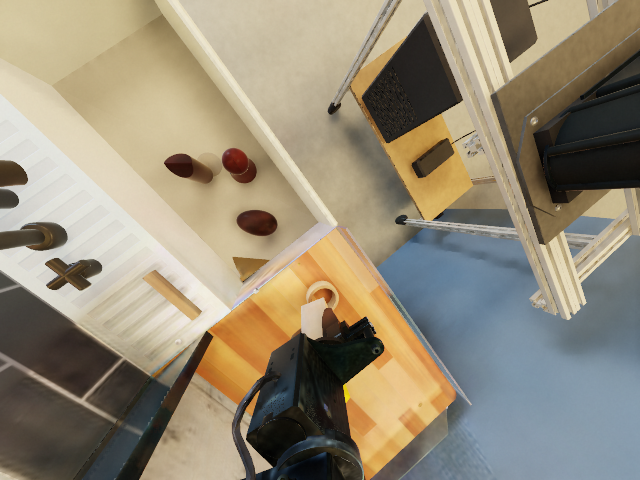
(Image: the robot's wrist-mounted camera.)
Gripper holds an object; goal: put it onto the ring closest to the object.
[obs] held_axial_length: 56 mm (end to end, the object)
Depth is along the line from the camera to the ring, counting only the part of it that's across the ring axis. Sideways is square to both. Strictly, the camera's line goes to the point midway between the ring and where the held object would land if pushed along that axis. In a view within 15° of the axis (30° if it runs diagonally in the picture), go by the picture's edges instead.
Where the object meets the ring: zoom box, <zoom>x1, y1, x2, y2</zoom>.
<zoom>240, 270, 340, 370</zoom>
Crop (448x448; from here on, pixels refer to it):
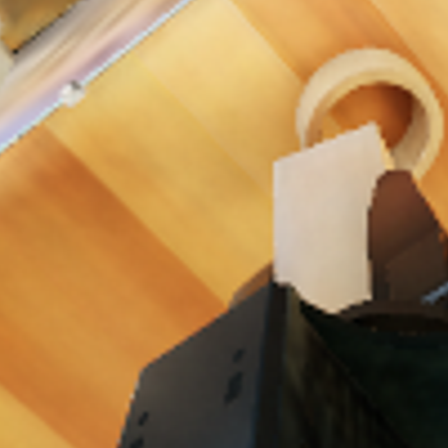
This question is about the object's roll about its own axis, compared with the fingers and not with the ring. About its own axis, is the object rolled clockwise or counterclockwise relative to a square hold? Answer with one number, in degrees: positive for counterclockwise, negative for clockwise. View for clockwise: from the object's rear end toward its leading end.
-15
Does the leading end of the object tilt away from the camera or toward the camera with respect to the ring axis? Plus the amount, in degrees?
4° toward
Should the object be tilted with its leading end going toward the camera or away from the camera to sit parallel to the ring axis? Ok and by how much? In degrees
4° away
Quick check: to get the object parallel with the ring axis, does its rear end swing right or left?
Right
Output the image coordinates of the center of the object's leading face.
(343, 185)
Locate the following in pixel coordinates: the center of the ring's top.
(375, 136)
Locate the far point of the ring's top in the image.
(400, 194)
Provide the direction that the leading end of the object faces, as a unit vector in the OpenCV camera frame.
[-0.11, -0.29, 0.95]
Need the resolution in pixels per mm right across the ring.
3.6
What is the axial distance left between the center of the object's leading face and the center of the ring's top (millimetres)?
14.4
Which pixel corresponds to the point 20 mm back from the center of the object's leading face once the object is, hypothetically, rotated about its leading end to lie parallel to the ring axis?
(361, 230)
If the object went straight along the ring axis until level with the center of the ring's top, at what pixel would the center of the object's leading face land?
(333, 158)
